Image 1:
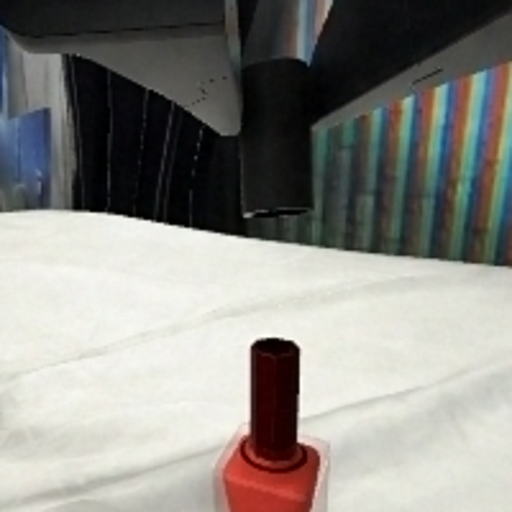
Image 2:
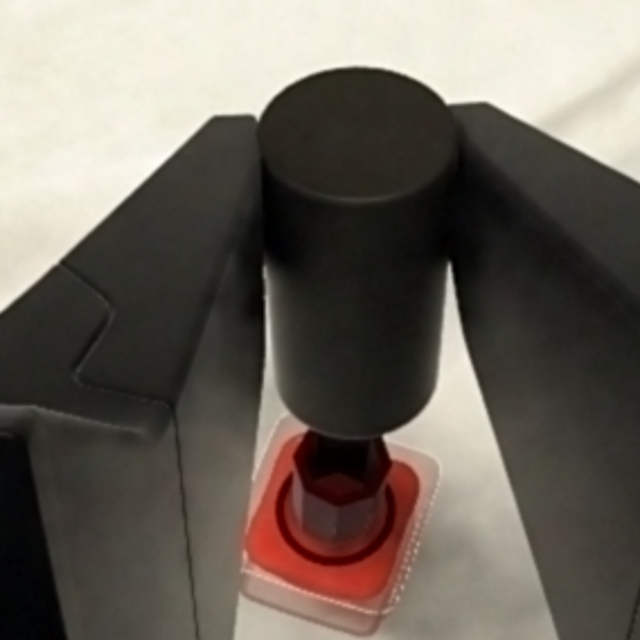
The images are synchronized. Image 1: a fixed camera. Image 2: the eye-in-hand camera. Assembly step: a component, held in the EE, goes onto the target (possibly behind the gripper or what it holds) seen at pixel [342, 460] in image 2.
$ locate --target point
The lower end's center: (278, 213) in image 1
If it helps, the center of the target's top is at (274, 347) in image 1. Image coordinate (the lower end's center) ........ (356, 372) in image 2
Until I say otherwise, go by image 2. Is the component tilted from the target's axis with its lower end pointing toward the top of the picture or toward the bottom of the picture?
down
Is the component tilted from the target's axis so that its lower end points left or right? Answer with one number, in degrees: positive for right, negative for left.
1
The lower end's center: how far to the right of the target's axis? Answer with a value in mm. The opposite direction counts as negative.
0.2
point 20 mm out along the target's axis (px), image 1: (276, 273)
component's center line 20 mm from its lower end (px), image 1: (274, 131)
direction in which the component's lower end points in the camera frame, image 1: [0.04, 1.00, 0.00]
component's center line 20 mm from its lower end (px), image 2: (356, 245)
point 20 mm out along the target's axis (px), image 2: (348, 418)
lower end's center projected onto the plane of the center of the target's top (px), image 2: (344, 455)
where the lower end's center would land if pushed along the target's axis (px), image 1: (275, 346)
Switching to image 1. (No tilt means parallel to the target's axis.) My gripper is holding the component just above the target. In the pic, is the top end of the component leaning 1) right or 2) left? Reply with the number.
2
